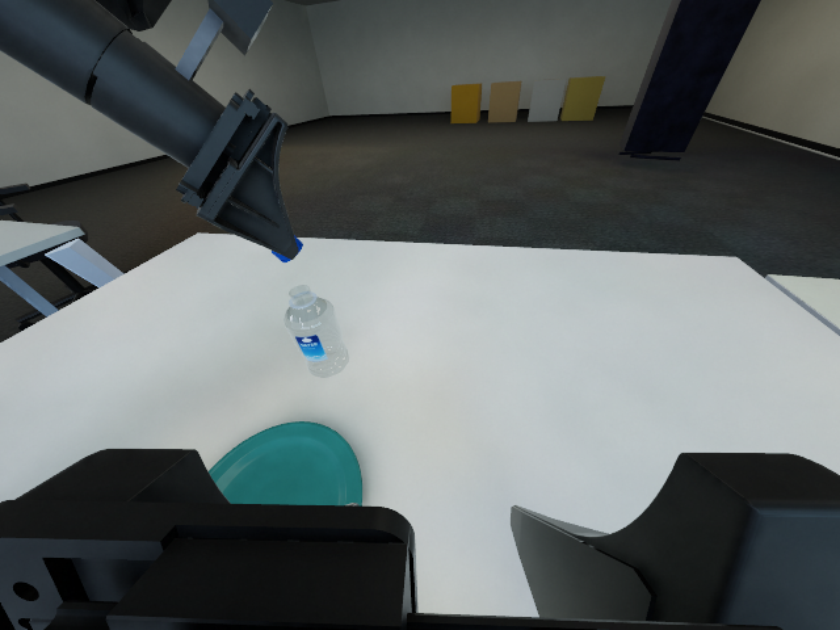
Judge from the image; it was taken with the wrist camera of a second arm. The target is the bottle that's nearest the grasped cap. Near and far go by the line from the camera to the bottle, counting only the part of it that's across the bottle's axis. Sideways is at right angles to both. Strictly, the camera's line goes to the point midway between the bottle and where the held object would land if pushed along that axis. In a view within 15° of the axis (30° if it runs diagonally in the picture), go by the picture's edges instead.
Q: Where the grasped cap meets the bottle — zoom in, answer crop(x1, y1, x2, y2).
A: crop(240, 180, 380, 320)
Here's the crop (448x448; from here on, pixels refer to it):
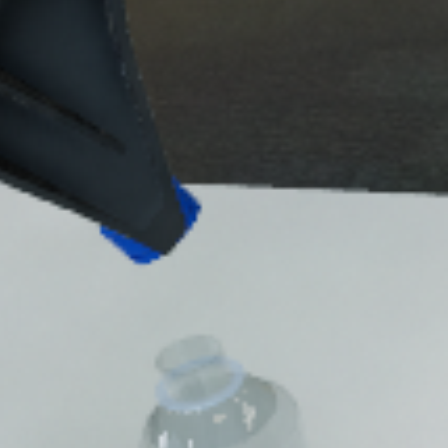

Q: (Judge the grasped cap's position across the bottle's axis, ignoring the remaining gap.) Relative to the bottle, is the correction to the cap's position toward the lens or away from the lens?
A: Toward the lens

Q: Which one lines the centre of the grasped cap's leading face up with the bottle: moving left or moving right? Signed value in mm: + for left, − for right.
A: 8.8

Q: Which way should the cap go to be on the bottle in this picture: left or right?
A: left

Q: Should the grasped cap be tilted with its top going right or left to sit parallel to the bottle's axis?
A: Right

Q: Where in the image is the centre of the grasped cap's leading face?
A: x=167, y=231

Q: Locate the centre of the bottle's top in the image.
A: x=188, y=354

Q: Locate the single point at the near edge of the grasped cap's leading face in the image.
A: x=173, y=248

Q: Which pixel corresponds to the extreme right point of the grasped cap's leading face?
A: x=200, y=202

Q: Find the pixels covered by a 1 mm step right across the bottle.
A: 2.9

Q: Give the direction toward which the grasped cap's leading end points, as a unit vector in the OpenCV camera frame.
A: [0.46, 0.54, 0.70]

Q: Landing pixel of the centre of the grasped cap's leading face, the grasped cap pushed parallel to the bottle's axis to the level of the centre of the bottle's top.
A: x=207, y=333

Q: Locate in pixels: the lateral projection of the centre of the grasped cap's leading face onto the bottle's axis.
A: x=144, y=250
